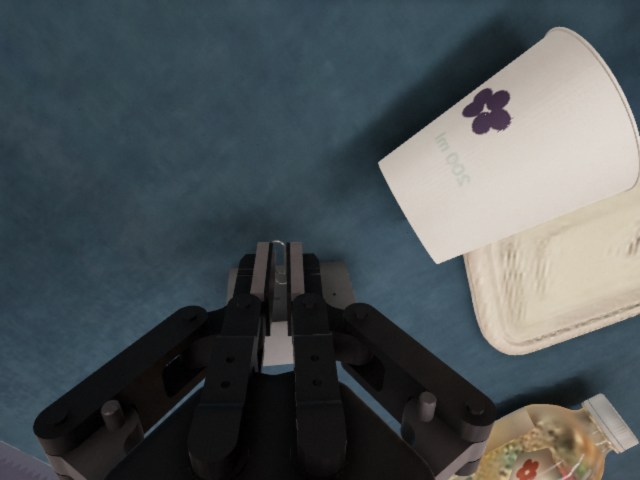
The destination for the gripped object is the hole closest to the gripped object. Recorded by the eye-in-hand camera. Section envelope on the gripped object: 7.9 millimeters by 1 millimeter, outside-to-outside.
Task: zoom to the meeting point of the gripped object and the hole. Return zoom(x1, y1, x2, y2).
zoom(240, 220, 340, 320)
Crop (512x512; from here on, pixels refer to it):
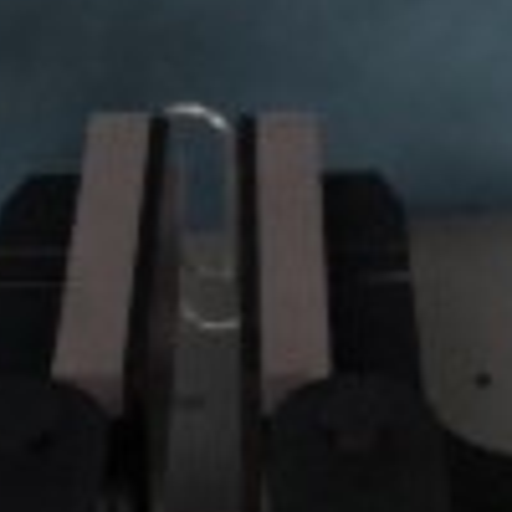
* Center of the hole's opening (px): [161, 404]
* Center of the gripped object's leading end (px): [210, 325]
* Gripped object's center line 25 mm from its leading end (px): [201, 136]
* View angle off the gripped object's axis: 40°
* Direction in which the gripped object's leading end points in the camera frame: [-0.03, 0.71, 0.71]
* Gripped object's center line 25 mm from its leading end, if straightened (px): [199, 101]
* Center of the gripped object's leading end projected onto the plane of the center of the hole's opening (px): [214, 405]
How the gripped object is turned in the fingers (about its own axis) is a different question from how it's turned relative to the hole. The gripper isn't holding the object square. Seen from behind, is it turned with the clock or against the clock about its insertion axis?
It's turned with the clock.
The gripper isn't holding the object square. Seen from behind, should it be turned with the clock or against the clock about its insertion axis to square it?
It should be turned against the clock.
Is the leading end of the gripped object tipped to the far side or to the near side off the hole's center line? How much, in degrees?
Far side, 11°
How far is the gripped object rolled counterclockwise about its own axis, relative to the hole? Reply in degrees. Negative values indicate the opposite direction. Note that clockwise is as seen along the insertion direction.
-20
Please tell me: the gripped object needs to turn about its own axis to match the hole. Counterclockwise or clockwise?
Counterclockwise
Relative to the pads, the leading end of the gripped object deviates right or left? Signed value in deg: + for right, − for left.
0
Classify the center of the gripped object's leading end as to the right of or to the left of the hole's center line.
Right
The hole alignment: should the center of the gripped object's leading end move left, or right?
Left
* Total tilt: 11°
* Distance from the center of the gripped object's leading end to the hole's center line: 5 mm
